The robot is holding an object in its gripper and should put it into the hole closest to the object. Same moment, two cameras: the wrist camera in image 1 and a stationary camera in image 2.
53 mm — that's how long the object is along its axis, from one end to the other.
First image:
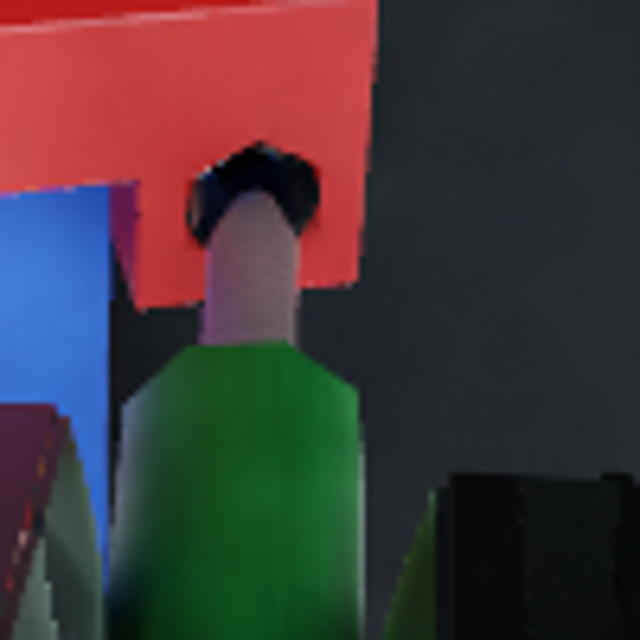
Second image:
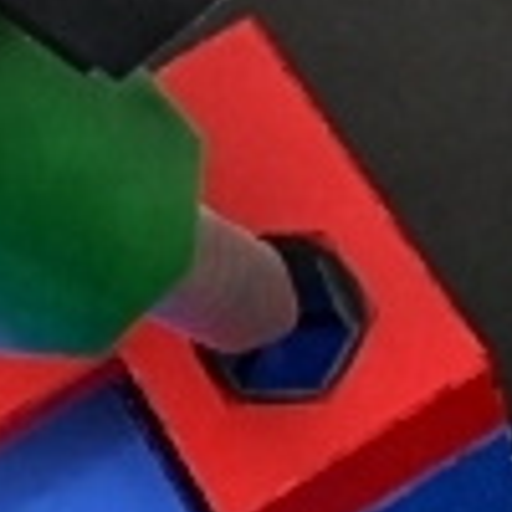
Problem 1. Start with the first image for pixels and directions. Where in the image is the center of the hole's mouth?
[253, 205]

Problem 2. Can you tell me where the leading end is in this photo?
[255, 206]

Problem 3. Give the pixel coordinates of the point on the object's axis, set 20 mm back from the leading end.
[247, 386]

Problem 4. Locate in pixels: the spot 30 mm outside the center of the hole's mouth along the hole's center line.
[375, 485]

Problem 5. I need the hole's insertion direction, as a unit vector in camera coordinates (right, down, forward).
[-0.35, -0.55, 0.76]

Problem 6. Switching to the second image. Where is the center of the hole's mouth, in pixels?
[275, 317]

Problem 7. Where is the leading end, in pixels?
[273, 313]

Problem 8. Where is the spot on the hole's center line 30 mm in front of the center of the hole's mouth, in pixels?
[162, 80]

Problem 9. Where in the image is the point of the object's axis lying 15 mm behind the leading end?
[150, 249]

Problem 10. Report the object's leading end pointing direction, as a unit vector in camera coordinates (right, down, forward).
[0.51, 0.37, 0.77]

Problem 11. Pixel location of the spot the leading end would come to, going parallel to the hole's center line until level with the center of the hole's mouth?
[274, 315]

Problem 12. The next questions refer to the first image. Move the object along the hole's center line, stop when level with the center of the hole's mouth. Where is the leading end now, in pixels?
[253, 203]

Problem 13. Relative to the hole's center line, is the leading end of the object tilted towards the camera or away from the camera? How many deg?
6 deg away

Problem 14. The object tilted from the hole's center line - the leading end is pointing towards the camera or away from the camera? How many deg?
6 deg away

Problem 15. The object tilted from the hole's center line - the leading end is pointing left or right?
Right

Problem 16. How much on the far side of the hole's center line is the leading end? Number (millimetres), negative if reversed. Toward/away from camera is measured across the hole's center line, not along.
0

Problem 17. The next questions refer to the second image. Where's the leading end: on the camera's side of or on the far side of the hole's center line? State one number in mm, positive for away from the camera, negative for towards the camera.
0

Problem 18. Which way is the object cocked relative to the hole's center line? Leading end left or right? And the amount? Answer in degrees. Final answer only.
16 deg right

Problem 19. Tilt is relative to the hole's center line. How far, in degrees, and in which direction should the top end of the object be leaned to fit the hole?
16° to the right

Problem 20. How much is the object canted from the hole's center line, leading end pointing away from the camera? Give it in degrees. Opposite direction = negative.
1

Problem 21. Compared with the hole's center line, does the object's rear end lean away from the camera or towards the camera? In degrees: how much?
1 deg towards
